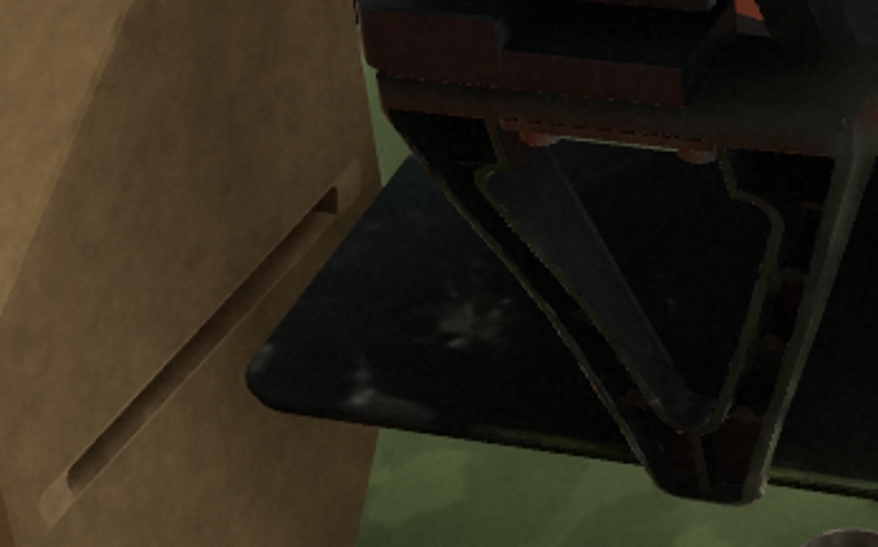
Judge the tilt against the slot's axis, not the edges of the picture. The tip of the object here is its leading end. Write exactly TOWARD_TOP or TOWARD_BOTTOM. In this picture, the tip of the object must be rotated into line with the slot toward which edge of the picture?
TOWARD_TOP
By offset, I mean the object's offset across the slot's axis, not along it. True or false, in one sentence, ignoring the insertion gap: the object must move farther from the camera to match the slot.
False, it must not move farther from the camera.
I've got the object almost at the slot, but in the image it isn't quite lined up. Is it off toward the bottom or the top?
top
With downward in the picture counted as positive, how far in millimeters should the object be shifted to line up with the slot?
+14 mm
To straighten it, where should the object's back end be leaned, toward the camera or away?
It should be leaned toward the camera.
